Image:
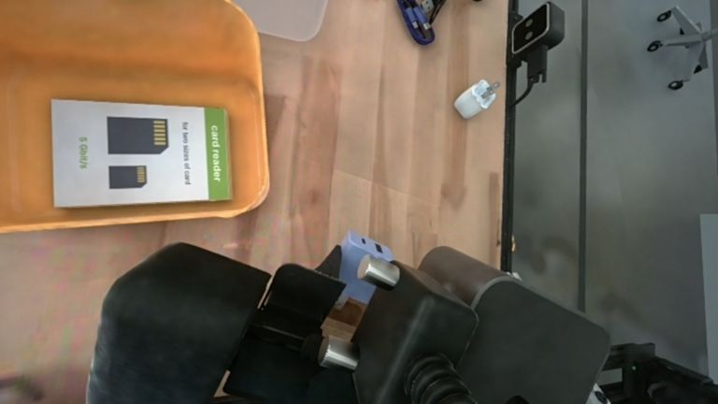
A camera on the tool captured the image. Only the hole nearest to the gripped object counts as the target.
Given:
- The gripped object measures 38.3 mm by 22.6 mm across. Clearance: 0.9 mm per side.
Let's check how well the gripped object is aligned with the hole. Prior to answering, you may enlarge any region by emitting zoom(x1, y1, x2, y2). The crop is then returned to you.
zoom(280, 230, 420, 370)
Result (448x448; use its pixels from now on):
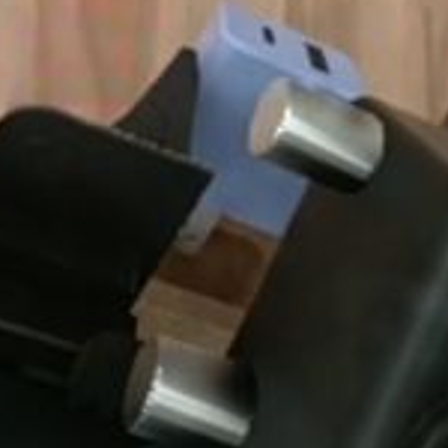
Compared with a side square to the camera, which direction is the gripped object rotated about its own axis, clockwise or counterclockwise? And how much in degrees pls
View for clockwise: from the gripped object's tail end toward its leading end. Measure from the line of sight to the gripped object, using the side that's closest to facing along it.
20 degrees counterclockwise
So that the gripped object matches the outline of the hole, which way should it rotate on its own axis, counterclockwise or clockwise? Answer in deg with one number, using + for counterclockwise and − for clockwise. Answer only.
2
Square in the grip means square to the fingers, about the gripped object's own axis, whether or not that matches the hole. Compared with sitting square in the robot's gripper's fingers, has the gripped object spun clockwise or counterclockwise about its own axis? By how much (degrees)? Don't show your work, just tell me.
1 degree clockwise
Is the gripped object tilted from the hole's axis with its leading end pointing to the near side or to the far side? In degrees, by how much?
1 degree to the far side
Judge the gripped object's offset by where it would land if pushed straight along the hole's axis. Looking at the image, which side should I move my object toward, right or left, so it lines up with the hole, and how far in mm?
Right, 5.5 mm
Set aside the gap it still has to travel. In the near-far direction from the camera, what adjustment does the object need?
Move it nearer the camera.
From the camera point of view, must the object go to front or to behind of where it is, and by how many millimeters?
To front, 2.6 mm
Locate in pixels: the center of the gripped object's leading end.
(183, 231)
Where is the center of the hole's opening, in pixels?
(196, 254)
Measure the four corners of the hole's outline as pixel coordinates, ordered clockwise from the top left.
(124, 193), (261, 243), (274, 320), (117, 266)
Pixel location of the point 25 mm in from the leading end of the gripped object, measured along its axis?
(230, 153)
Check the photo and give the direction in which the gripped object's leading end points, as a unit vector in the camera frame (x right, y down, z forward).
[-0.48, 0.85, 0.21]
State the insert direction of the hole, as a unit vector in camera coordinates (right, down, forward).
[-0.48, 0.85, 0.20]
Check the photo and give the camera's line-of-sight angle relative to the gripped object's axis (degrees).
54
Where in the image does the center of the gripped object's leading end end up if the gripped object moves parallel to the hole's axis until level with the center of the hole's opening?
(181, 235)
